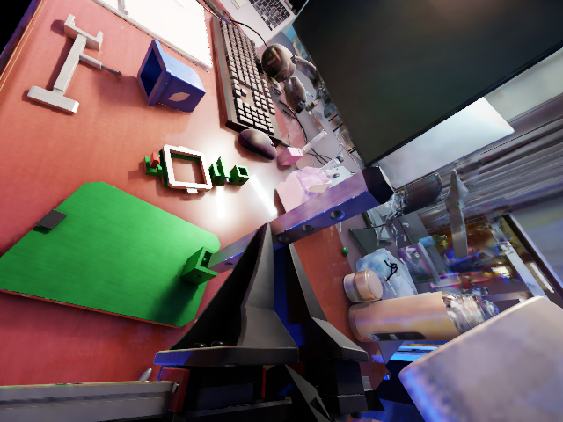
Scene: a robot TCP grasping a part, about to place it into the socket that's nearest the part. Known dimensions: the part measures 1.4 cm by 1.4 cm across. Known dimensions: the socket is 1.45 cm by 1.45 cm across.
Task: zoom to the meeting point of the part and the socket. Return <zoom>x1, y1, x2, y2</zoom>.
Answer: <zoom>170, 220, 270, 320</zoom>
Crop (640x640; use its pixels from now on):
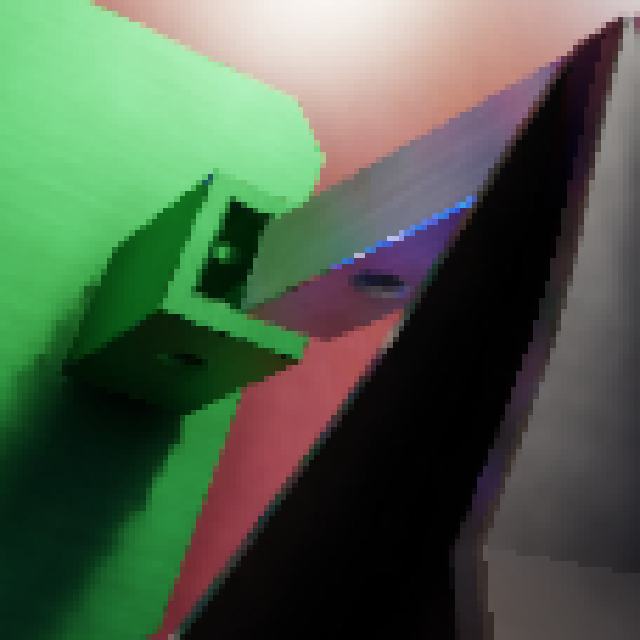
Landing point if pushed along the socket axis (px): [235, 316]

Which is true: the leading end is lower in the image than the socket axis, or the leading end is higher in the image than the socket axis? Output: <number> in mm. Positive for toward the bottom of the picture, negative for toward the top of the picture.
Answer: 5.2

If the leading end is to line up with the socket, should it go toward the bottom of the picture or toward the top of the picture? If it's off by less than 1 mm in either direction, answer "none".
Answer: Up
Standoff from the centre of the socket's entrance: 18.3 mm

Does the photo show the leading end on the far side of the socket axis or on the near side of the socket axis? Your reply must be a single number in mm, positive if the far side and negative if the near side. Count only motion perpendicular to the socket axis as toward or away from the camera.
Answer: -7.2
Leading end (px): [287, 286]
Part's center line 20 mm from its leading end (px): [363, 249]

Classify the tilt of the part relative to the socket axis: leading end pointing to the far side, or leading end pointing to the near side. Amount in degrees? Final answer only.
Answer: 4 degrees to the near side
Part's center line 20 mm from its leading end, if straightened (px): [353, 249]
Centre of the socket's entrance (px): [258, 264]
